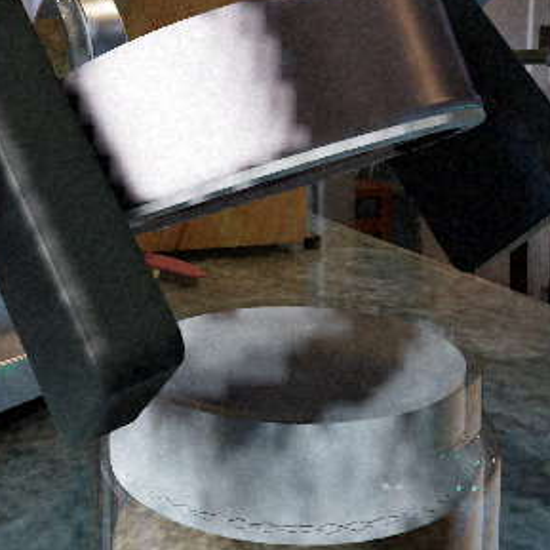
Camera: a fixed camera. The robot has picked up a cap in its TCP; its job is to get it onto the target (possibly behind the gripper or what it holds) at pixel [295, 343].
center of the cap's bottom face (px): x=276, y=188
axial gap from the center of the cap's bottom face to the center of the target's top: 17.5 mm

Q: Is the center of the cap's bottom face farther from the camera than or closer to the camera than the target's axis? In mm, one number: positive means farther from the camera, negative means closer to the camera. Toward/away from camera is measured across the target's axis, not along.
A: -2.1

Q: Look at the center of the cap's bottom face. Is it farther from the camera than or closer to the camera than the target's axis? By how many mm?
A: closer, 2.1 mm
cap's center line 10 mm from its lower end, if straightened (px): x=276, y=92

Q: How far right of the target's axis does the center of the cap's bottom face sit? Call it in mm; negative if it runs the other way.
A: -1.9

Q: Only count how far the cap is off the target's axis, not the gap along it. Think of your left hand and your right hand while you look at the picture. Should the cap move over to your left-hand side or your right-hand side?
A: It should move over to the right-hand side.

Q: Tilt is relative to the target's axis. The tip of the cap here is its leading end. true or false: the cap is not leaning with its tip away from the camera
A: true

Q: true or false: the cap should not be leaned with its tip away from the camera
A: false
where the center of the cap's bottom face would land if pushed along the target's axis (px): x=277, y=349
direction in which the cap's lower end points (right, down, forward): [0.30, 0.95, -0.07]
